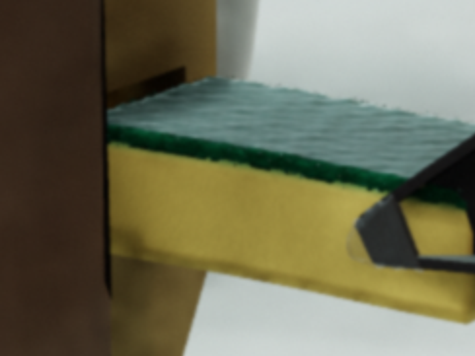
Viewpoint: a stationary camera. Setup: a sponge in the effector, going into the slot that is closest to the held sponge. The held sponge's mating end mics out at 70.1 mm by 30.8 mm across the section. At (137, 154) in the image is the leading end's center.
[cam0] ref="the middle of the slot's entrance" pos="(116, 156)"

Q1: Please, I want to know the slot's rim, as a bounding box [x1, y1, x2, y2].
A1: [41, 64, 186, 252]
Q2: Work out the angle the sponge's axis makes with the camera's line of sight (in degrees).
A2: 63°
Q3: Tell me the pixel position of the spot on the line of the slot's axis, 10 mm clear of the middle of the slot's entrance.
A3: (153, 160)
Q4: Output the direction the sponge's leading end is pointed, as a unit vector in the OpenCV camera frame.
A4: [-0.88, -0.14, 0.45]
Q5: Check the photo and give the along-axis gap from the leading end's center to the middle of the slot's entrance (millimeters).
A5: 4 mm
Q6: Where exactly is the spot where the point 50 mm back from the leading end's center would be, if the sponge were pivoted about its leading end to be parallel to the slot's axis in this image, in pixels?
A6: (329, 174)
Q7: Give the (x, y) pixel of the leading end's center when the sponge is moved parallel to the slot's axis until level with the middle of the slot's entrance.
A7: (123, 153)
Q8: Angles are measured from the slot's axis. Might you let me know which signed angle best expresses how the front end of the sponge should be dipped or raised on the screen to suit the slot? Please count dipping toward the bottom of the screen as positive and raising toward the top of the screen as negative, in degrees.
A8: +4°
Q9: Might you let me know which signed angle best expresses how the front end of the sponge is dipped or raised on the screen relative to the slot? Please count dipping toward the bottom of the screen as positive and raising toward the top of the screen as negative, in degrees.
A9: -4°
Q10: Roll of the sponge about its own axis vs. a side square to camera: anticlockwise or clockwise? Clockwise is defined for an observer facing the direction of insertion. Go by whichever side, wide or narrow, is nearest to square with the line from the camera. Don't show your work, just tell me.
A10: anticlockwise
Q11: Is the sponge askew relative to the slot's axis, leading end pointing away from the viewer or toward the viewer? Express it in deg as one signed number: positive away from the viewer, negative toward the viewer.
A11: -1
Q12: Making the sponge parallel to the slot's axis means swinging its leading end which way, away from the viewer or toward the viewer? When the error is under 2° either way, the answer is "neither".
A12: neither
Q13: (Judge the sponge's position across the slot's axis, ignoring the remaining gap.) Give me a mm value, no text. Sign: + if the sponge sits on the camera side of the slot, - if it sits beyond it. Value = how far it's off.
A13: -4
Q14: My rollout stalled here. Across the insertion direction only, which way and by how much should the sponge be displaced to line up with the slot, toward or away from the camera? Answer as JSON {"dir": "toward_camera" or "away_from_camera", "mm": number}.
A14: {"dir": "toward_camera", "mm": 4}
